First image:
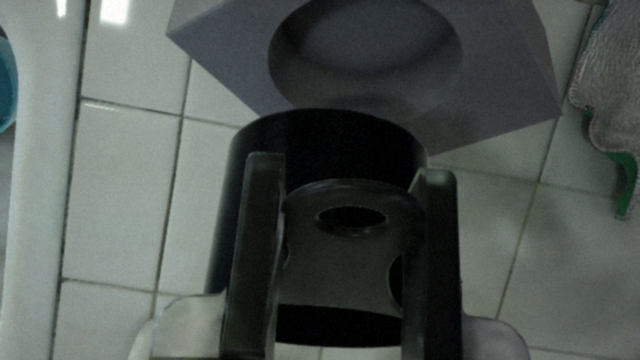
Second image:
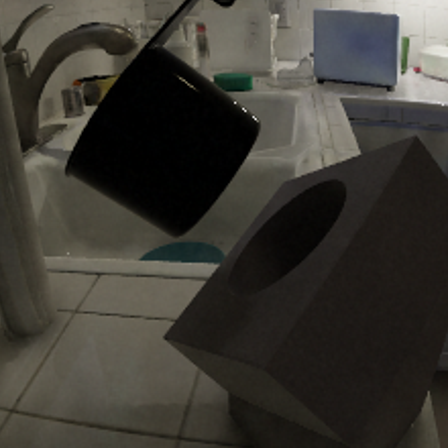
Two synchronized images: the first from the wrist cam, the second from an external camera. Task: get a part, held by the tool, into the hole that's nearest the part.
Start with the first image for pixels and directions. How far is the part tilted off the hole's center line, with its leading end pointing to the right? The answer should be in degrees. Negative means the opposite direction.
0
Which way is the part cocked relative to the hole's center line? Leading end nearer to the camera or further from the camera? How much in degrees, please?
9° nearer
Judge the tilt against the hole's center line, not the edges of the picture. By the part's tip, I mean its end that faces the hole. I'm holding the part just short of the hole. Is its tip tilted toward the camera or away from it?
Toward the camera.
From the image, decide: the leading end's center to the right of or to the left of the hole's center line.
left
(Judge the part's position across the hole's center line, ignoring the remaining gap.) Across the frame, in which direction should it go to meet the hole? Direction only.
right
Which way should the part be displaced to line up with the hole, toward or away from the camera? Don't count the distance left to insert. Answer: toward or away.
toward
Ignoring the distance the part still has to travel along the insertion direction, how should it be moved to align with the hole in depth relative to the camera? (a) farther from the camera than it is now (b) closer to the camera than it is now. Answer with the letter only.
b
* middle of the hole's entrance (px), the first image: [364, 68]
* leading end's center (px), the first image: [328, 155]
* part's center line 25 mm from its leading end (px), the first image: [324, 221]
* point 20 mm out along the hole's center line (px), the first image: [362, 108]
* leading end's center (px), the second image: [219, 180]
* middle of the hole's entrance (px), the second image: [284, 235]
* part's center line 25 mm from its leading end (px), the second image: [175, 150]
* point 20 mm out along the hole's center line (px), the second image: [255, 206]
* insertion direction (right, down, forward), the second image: [0.72, 0.64, 0.25]
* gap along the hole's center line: 38.2 mm
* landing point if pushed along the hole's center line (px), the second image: [273, 234]
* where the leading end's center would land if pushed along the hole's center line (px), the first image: [333, 76]
